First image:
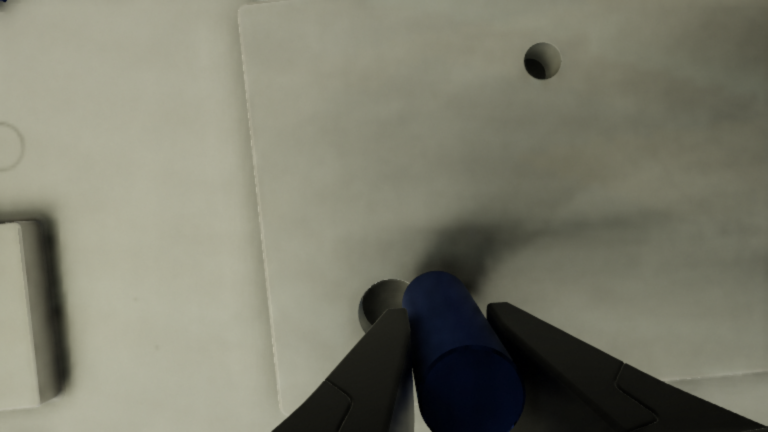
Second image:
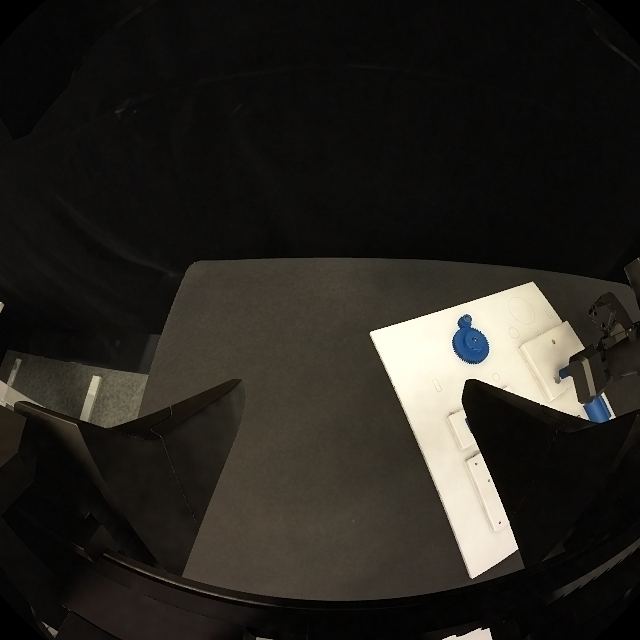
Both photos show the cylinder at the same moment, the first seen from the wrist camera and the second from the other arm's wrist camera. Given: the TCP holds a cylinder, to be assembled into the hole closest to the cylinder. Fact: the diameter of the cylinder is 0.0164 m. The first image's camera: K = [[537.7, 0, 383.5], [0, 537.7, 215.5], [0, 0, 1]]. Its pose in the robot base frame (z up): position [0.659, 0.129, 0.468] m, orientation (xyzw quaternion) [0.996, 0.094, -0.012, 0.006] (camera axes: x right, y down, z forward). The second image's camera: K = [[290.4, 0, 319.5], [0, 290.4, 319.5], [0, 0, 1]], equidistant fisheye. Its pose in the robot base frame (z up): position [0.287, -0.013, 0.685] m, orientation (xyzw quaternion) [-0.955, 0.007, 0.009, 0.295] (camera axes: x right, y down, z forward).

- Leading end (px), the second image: x=561, y=374
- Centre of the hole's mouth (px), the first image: x=392, y=312
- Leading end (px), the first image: x=435, y=303
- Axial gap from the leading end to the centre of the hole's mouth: 4.7 mm
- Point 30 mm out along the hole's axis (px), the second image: x=568, y=370
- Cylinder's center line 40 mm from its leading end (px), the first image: x=462, y=373

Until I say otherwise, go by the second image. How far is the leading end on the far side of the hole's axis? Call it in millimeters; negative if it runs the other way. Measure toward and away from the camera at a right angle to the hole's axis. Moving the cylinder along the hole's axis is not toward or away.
+10.9

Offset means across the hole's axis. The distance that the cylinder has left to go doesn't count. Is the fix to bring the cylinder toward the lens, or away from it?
Toward the lens, 10.9 mm.
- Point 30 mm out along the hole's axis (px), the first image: x=390, y=341

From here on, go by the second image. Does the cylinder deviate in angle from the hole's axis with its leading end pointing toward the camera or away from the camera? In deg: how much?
Toward, 2°

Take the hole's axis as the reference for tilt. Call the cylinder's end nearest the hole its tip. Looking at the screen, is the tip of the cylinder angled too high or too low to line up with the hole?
Too high

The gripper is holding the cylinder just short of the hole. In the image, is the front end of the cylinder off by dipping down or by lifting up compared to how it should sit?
up
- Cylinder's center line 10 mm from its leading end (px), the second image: x=565, y=372
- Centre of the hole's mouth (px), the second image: x=557, y=379
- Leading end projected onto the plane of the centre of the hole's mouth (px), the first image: x=434, y=300
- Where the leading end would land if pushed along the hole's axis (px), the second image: x=559, y=375

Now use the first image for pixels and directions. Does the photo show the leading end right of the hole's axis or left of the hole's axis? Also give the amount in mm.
Right, 10.6 mm

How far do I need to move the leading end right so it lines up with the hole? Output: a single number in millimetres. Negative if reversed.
-10.6
